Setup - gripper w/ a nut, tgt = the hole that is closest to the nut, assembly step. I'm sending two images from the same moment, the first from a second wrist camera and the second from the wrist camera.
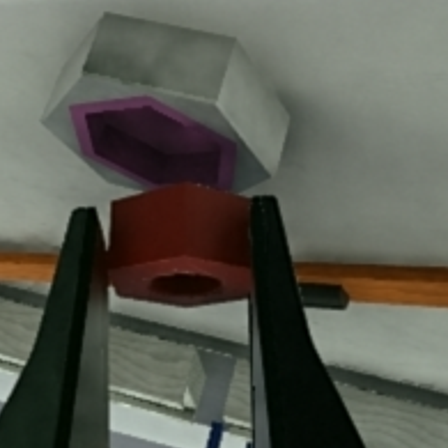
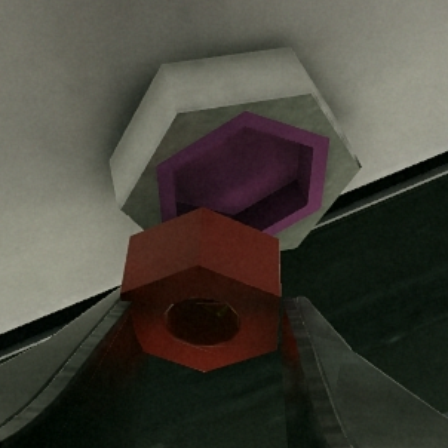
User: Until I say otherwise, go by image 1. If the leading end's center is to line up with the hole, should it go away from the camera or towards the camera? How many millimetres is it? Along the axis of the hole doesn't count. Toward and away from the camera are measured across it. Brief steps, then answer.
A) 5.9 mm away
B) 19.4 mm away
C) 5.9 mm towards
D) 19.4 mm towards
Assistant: Image 1: leading end at [186, 216], hole at [153, 149]
Image 2: leading end at [205, 265], hole at [244, 188]
Let g be the gap along the axis, d the offset away from image 1's camera, and s the offset to the right in image 1
s ≈ 10.5 mm
In image 1 it looks 10.3 mm out along the axis: 0.89 g + 0.46 d - 0.02 s = 10.3
In image 2 it looks 11.5 mm out along the axis: 0.72 g - 0.63 d - 0.28 s = 11.5
Solving: g = 14.9 mm, d = -5.9 mm
Answer: A
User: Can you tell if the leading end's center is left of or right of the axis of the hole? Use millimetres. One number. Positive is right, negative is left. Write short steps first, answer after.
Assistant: Leading end at [186, 216], hole at [153, 149]
Gap along the axis ≈ 14.9 mm
Pushed straight in, it lands at [205, 152]
Its miss has a component of 50.8 px right
Scale that way ≈ 4.85 px/mm
Offset = 50.8 / 4.85 = 10.5 mm
Answer: 10.5
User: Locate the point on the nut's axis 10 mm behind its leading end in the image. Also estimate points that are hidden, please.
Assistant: [186, 265]
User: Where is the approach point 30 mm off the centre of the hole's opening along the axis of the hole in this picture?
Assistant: [109, 279]
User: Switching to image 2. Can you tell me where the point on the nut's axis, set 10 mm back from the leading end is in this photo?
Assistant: [202, 306]
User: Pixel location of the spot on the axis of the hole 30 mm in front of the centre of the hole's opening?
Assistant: [284, 303]
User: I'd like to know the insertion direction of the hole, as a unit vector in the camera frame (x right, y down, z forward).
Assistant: [-0.24, -0.72, 0.65]
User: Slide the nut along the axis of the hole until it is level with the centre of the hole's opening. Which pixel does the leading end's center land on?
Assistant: [190, 211]
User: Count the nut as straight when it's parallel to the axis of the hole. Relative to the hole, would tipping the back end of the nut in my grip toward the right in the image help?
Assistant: Yes
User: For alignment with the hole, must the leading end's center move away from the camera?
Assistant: No
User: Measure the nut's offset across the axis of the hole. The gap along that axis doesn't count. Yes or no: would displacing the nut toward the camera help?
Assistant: Yes
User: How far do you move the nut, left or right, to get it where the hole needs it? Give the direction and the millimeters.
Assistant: 11.9 mm right
